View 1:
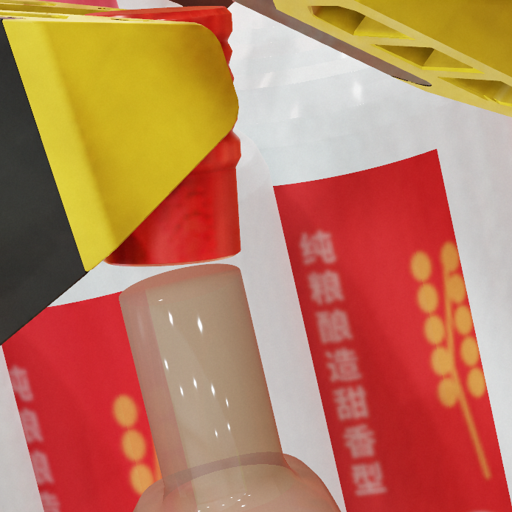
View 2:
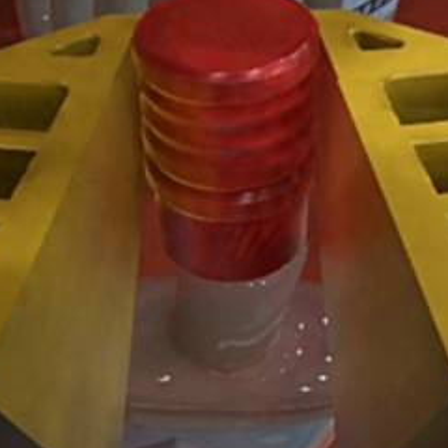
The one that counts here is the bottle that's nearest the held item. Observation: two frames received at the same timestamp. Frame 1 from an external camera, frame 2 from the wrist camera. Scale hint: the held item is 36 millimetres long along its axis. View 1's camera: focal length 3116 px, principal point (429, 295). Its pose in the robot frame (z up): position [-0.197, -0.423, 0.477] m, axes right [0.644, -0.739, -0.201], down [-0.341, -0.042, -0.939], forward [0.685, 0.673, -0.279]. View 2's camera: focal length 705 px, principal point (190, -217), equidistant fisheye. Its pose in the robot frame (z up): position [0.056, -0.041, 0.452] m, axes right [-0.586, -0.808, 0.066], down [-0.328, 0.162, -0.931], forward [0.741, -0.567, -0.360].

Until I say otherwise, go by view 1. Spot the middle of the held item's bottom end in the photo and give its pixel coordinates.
(171, 258)
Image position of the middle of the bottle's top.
(179, 284)
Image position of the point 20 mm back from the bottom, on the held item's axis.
(162, 123)
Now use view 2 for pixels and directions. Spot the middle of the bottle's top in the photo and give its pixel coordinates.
(245, 243)
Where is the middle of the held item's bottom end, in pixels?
(233, 231)
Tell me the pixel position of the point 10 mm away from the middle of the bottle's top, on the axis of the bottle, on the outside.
(254, 207)
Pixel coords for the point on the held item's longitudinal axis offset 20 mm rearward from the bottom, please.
(229, 130)
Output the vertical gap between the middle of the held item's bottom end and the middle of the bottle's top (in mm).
4 mm
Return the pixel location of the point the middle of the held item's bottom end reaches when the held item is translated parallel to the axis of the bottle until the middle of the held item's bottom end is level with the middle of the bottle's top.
(230, 244)
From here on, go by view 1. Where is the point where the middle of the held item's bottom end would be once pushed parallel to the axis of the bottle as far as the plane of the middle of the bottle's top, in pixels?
(176, 281)
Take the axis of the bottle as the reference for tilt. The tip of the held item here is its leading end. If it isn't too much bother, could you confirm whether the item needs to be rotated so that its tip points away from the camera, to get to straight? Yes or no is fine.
Yes
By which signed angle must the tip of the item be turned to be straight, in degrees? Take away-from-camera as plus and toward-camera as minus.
+8°
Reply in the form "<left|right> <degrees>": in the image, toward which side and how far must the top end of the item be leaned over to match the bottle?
left 10
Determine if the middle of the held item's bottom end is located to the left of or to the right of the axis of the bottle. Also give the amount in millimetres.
0 mm
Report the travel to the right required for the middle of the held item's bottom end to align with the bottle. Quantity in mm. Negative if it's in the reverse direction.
0
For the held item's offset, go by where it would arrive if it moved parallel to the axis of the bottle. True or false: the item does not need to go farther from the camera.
True
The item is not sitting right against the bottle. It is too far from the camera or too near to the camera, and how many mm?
Too far from the camera, by 2 mm.
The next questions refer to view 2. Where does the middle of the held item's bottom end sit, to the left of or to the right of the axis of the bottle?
left
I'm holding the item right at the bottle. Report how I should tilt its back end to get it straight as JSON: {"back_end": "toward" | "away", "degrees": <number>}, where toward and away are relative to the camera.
{"back_end": "toward", "degrees": 8}
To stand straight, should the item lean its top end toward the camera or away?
toward
